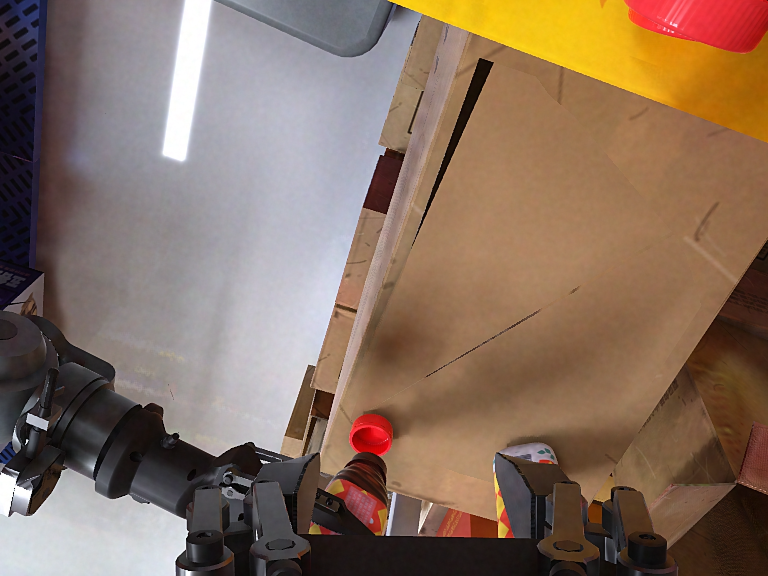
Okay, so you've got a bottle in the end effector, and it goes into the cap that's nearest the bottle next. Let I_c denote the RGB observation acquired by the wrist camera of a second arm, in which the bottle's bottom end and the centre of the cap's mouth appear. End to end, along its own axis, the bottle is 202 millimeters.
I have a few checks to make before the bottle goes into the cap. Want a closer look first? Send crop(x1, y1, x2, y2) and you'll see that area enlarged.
crop(300, 380, 440, 520)
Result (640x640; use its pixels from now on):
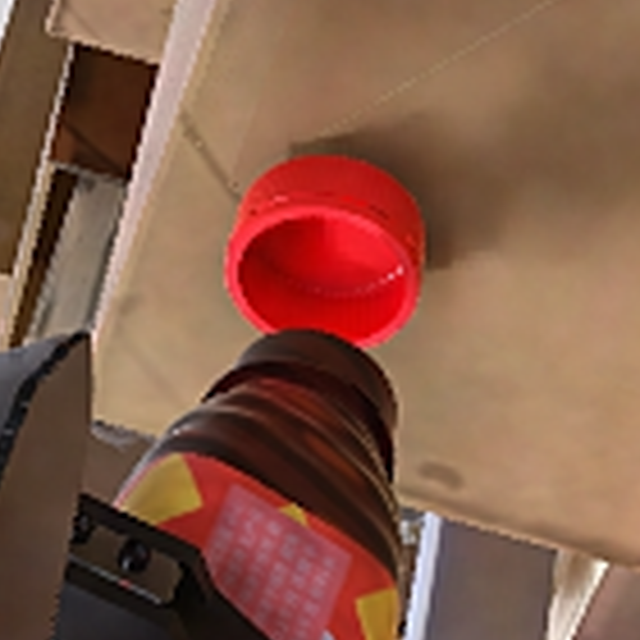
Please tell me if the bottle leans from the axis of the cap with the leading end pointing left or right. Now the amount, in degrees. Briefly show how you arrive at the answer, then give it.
Leading end at (313,402)
50 mm back along its center line: (246,563)
If it were straight, that would be at (278,604)
The difference has a component of 38.4 px left
At about 5.55 px/mm, that's 38.4 / 5.55 = 6.9 mm
Its rear end leans asin(6.9 / 50) = 8° that way, so its leading end points right
So: 8 degrees right
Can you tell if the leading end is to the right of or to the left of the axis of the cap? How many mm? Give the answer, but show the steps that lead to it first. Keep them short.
Leading end at (313,402), cap at (321,281)
Gap along the axis ≈ 31.8 mm
Pushed straight in, it lands at (332,288)
Its miss has a component of 12.2 px right
Scale that way ≈ 4.93 px/mm
Offset = 12.2 / 4.93 = 2.5 mm
So: 2.5 mm right
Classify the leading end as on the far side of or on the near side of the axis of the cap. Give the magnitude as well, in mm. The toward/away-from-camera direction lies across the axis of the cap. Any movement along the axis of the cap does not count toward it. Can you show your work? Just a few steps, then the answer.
Leading end at (313,402), cap at (321,281)
Gap along the axis ≈ 31.8 mm
Pushed straight in, it lands at (332,288)
Its miss has a component of 5.6 px to the far side
Scale that way ≈ 3.65 px/mm
Offset = 5.6 / 3.65 = 1.5 mm
So: 1.5 mm to the far side
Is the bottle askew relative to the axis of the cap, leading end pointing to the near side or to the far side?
far side
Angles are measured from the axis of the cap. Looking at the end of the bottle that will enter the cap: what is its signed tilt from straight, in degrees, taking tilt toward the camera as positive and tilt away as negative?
-9°
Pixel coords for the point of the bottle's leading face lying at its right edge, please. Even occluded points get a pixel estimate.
(396,425)
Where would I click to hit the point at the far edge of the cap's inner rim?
(311,342)
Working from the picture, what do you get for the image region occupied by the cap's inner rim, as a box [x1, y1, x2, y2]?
[238, 216, 405, 343]
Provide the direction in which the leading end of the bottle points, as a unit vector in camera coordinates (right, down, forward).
[0.22, -0.34, 0.92]
